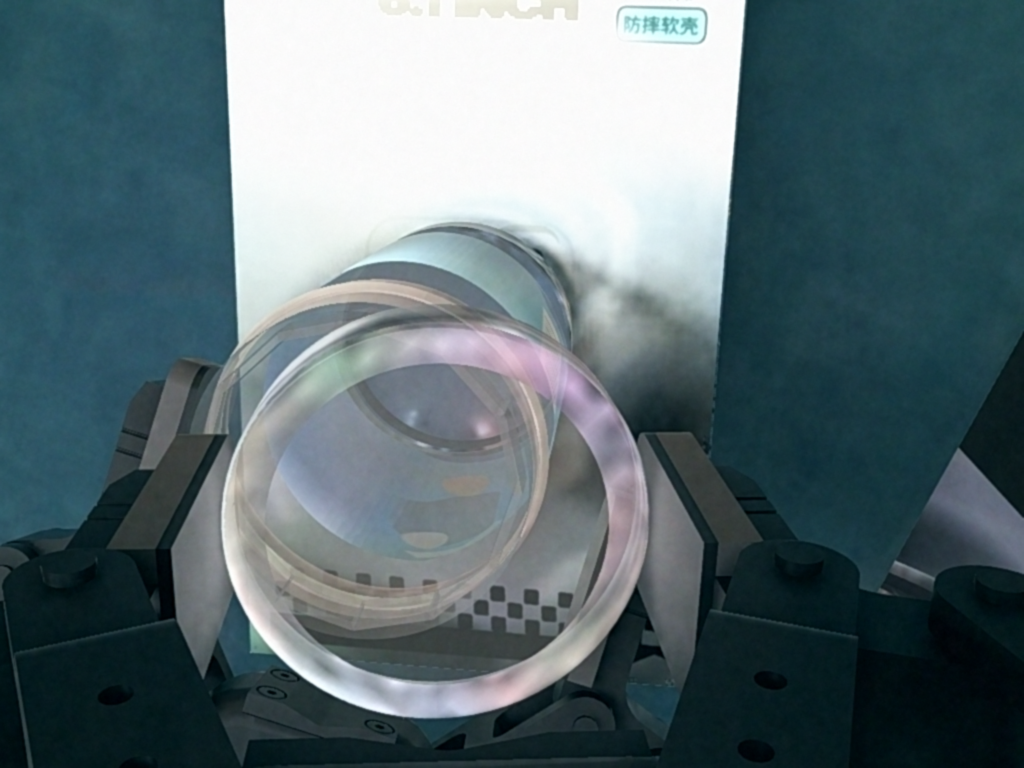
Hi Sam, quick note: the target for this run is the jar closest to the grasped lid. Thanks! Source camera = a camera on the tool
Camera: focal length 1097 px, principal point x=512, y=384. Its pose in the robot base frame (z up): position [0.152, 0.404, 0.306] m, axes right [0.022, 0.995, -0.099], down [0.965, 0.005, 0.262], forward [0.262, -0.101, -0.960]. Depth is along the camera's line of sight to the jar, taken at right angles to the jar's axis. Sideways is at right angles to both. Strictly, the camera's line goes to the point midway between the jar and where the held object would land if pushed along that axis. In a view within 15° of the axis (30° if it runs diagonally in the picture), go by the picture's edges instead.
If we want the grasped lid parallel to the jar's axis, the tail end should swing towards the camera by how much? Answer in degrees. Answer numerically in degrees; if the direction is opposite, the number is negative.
-6
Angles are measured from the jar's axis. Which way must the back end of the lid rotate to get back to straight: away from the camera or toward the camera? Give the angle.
Away from the camera, 6°
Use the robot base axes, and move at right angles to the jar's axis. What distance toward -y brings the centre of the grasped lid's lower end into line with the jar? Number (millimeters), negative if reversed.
+14.0
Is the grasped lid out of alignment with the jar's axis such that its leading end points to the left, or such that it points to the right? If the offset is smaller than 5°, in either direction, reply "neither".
left
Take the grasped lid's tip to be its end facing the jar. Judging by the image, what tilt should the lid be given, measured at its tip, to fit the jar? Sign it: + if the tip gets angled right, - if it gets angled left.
9°
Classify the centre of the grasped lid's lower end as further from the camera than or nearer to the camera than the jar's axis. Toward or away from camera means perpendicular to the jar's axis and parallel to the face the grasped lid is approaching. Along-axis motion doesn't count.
nearer
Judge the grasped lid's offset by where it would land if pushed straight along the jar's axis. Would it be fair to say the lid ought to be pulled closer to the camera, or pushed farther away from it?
pushed
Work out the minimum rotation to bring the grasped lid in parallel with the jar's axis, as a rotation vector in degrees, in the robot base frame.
[11, 0, 0]
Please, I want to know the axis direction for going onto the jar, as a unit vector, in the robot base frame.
[0.00, 0.00, -1.00]
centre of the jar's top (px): x=355, y=476
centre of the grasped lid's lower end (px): x=438, y=501
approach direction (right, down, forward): [0.10, -0.26, 0.96]
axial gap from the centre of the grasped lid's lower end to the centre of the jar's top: 9.7 mm
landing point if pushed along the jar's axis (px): x=449, y=477
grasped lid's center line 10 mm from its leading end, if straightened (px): x=425, y=529
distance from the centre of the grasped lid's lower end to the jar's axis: 14.0 mm
